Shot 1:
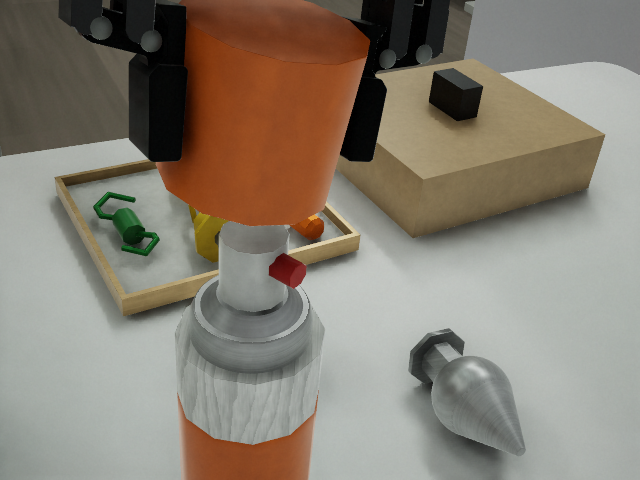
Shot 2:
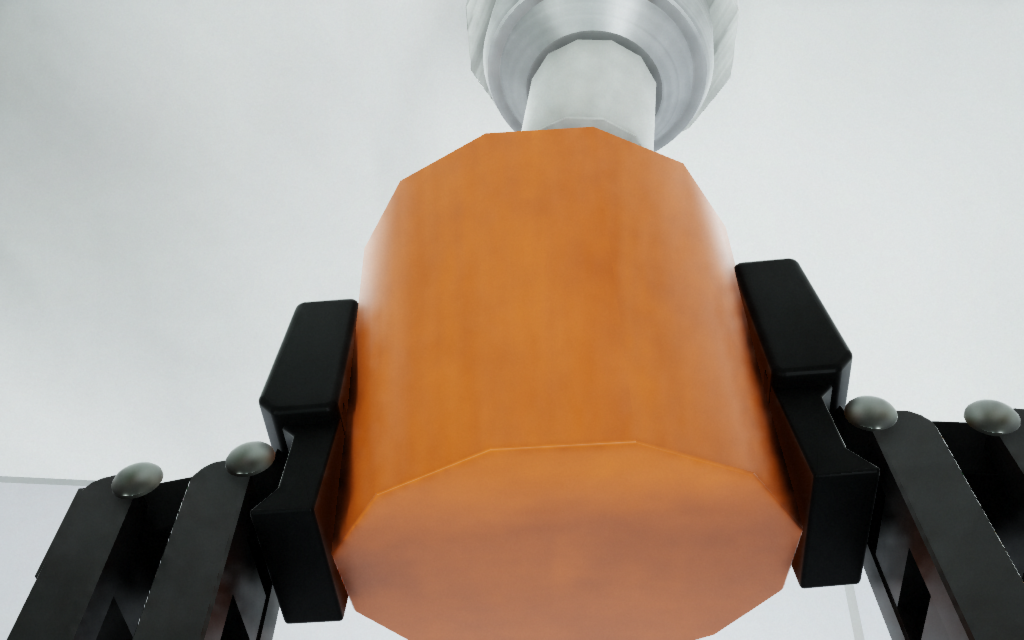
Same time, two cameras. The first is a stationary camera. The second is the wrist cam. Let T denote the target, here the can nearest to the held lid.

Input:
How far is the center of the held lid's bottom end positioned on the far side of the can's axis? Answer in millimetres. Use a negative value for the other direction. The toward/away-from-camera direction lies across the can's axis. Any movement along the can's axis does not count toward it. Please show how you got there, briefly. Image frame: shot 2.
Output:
Shot 2: leading end at (545, 269), can at (583, 175)
Shot 1: leading end at (244, 177), can at (254, 233)
Let g be the gap along the axis, d the offset away from shot 2's camera, and s the offset to the right in shot 2
s ≈ -3.2 mm
In shot 2 it looks 11.7 mm out along the axis: 0.61 g + 0.8 d + 0.02 s = 11.7
In shot 1 it looks 13.9 mm out along the axis: 0.82 g - 0.56 d + 0.13 s = 13.9
Solving: g = 18.1 mm, d = 0.9 mm
Answer: 0.9
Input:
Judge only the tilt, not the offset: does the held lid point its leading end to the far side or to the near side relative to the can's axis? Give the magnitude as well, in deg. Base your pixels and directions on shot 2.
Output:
Near side, 2°
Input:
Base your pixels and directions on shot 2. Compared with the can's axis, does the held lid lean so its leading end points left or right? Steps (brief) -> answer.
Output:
Leading end at (545, 269)
30 mm back along its center line: (560, 482)
If it were straight, that would be at (515, 474)
The difference has a component of 46.2 px right
At about 10.06 px/mm, that's 46.2 / 10.06 = 4.6 mm
Its back end leans asin(4.6 / 30) = 9° that way, so its leading end points left
Answer: Left
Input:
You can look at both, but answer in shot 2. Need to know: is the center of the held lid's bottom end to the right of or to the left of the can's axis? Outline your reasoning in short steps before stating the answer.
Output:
Leading end at (545, 269), can at (583, 175)
Gap along the axis ≈ 18.1 mm
Pushed straight on, it lands at (559, 178)
Its miss has a component of 24.1 px left
Scale that way ≈ 7.51 px/mm
Offset = 24.1 / 7.51 = 3.2 mm
Answer: Left
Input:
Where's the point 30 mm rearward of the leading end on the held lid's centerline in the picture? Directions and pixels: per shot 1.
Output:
(267, 64)
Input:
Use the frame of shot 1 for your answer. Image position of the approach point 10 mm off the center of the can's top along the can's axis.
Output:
(255, 201)
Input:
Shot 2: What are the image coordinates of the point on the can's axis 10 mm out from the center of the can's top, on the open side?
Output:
(577, 223)
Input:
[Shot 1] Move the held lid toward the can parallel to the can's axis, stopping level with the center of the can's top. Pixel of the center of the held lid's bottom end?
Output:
(243, 236)
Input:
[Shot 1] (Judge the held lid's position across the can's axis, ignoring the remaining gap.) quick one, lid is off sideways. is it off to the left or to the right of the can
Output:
to the left
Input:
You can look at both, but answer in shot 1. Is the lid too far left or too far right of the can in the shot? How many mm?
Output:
Left, 2.9 mm
